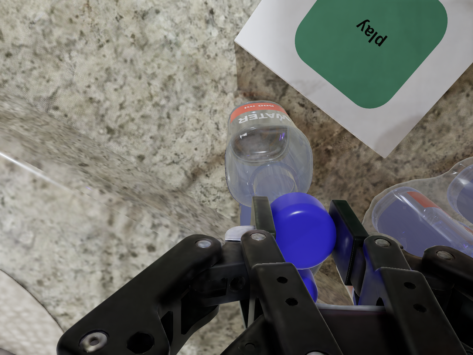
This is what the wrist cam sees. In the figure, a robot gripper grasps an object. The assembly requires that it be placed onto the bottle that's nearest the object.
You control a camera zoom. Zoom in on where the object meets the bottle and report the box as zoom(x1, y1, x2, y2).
zoom(200, 130, 360, 290)
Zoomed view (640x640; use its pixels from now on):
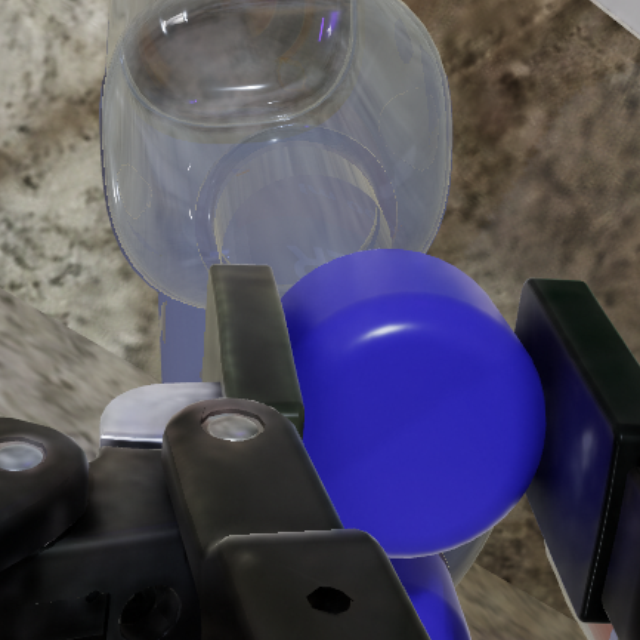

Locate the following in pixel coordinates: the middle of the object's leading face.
x=381, y=371

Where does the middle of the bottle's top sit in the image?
x=306, y=256

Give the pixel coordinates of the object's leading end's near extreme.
x=343, y=254

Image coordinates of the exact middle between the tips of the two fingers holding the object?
x=385, y=343

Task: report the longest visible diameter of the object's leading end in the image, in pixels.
260 px

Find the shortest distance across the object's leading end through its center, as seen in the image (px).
240 px

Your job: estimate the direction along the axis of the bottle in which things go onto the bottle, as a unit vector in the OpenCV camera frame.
[-0.01, -0.35, 0.94]

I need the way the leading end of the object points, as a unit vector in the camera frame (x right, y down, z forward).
[-0.01, -0.25, 0.97]

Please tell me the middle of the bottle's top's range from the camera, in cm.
21.5 cm

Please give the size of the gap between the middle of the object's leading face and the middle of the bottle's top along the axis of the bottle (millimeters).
41.6 mm

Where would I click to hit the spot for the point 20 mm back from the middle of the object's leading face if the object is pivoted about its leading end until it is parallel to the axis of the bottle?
x=412, y=459

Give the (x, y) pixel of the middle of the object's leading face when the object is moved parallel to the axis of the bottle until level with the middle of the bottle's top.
x=335, y=239

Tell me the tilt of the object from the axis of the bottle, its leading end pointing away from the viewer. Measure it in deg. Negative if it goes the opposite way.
6

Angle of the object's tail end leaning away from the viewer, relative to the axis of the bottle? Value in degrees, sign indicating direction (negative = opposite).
-6

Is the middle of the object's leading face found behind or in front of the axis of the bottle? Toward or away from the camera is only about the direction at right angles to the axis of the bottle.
in front

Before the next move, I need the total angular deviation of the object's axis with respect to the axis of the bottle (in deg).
6 degrees

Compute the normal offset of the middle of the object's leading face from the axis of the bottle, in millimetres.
4.9 mm
